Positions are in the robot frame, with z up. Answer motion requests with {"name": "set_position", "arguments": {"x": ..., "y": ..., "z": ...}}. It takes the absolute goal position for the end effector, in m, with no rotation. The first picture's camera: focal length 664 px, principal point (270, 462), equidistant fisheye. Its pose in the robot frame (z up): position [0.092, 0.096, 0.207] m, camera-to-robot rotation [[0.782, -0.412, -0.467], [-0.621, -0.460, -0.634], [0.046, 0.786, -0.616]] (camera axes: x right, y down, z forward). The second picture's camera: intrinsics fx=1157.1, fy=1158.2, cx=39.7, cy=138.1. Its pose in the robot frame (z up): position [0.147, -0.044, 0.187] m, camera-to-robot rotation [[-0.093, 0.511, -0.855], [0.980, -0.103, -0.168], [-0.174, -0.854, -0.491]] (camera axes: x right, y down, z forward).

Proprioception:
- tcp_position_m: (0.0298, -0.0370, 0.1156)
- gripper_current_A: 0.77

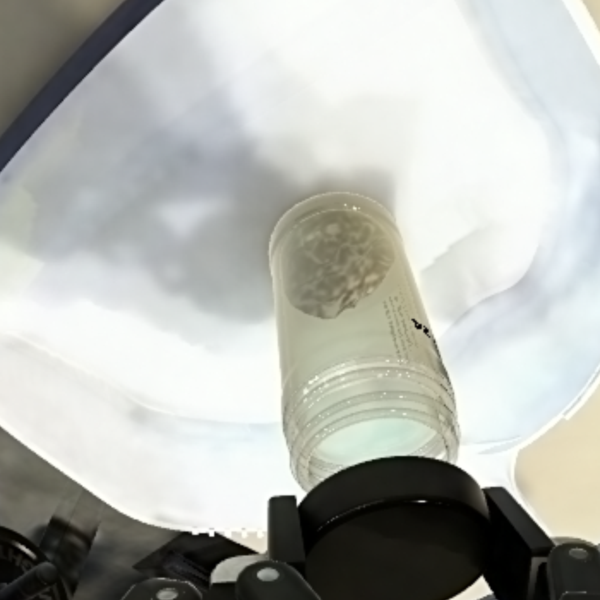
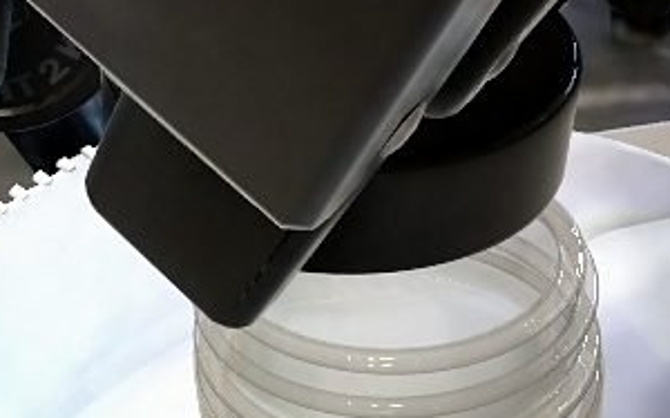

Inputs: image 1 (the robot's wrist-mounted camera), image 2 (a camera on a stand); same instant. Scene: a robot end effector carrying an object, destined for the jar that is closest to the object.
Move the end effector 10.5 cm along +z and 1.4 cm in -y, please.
{"name": "set_position", "arguments": {"x": 0.0298, "y": -0.0510, "z": 0.2206}}

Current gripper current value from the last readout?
0.77 A
